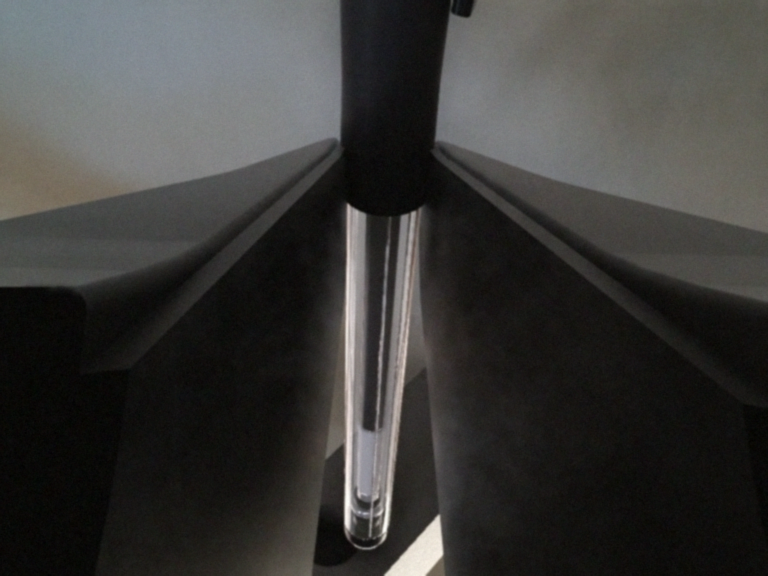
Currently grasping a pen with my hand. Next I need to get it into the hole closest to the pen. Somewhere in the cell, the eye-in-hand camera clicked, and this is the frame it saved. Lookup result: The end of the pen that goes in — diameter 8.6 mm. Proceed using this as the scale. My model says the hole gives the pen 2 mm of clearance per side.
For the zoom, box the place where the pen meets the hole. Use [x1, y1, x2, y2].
[240, 306, 510, 576]
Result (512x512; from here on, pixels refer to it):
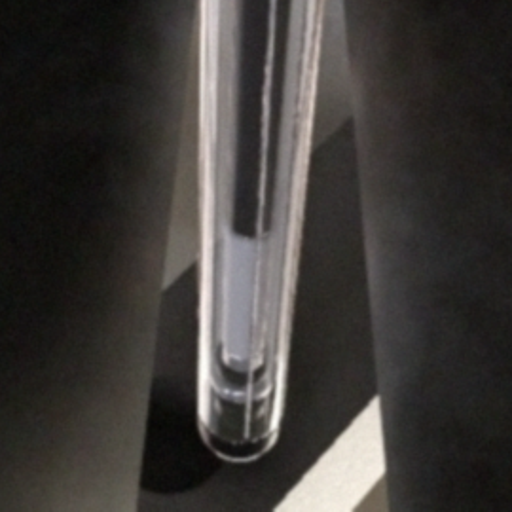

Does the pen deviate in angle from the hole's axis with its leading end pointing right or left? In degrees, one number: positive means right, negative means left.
1

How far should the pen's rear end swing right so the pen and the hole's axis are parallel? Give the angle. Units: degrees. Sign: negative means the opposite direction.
1

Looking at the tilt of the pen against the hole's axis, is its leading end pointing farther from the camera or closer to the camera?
closer

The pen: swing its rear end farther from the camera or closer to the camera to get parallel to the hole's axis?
closer

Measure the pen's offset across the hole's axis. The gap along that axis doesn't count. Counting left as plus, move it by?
7 mm
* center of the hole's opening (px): (169,433)
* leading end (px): (239,428)
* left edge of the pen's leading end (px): (199,426)
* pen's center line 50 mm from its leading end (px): (256,112)
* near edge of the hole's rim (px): (165,494)
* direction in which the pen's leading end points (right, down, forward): [-0.04, 0.72, 0.69]
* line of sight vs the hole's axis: 22°
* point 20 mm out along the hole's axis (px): (169,346)
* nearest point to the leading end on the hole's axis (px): (169,426)
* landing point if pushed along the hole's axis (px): (238,435)
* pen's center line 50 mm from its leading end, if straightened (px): (265,160)
